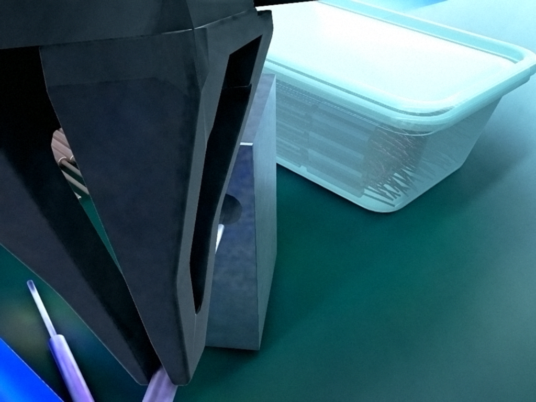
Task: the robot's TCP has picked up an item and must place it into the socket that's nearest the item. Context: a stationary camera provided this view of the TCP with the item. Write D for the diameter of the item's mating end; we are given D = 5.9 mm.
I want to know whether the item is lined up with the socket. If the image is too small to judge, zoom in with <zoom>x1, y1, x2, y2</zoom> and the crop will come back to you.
<zoom>190, 160, 290, 260</zoom>
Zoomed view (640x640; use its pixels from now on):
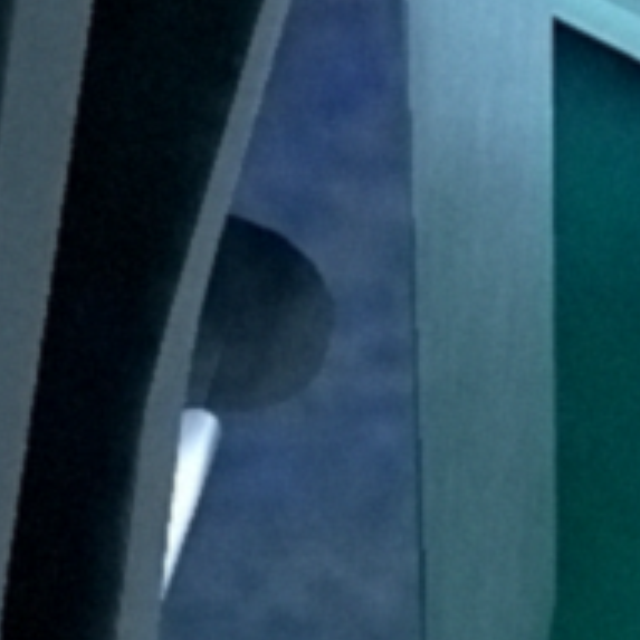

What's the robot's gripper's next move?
It's lined up and straight, so guide it straight in.
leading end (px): (199, 424)
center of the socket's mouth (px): (218, 314)
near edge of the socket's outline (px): (250, 219)
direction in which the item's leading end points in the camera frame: [0.12, -0.51, 0.85]
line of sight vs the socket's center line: 35°
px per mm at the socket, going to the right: 20.2

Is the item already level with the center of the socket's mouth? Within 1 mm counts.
no
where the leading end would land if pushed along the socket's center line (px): (226, 343)
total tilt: 2°
